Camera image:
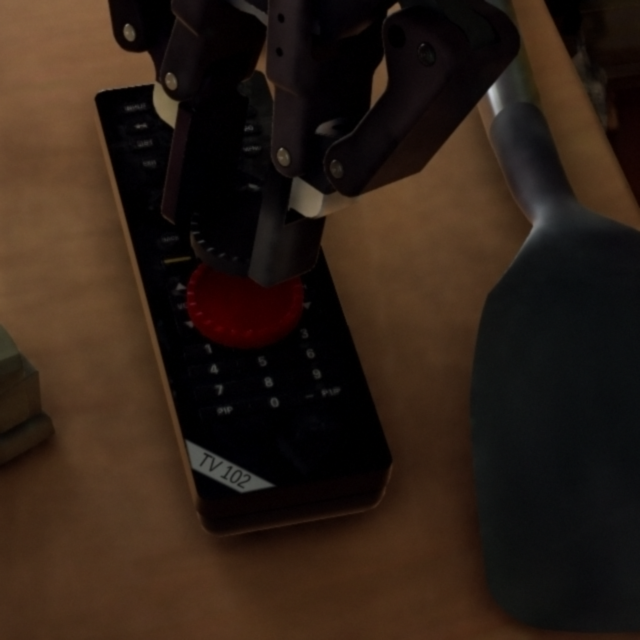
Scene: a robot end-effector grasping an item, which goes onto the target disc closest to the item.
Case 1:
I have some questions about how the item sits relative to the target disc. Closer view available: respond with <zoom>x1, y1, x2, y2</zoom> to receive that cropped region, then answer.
<zoom>140, 120, 410, 390</zoom>
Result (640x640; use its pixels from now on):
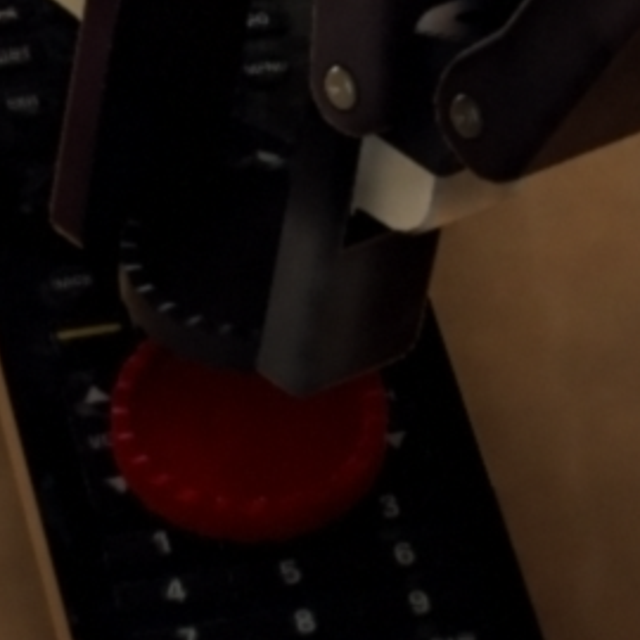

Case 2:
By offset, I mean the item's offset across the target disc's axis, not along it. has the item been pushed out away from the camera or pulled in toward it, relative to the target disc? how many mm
pushed out away from the camera, 9.1 mm

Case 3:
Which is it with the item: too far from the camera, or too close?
Too far from the camera, 9.1 mm.

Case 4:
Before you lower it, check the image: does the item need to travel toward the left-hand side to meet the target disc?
Yes

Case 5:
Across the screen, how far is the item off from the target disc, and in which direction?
0.6 mm to the right

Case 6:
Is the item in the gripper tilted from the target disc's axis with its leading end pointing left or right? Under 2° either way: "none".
none

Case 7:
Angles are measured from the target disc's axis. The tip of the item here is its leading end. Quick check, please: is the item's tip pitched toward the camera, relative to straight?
Yes

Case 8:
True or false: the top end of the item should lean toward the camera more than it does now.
True
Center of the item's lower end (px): [259, 285]
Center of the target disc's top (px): [249, 405]
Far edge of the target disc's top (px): [253, 302]
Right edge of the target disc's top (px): [388, 410]
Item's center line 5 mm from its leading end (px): [259, 253]
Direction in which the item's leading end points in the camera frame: [-0.03, 0.73, 0.68]

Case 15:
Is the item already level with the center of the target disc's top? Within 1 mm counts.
No
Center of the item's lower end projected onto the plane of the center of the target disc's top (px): [256, 348]
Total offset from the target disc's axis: 9.1 mm
